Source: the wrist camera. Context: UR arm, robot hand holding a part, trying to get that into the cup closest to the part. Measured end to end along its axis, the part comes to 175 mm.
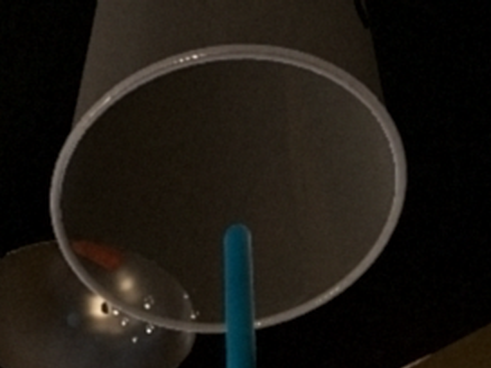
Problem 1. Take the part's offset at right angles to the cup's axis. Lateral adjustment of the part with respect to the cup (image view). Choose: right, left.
Left

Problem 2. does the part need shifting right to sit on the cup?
no

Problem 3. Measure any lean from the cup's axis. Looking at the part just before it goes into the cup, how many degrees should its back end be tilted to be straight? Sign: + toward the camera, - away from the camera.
-12°
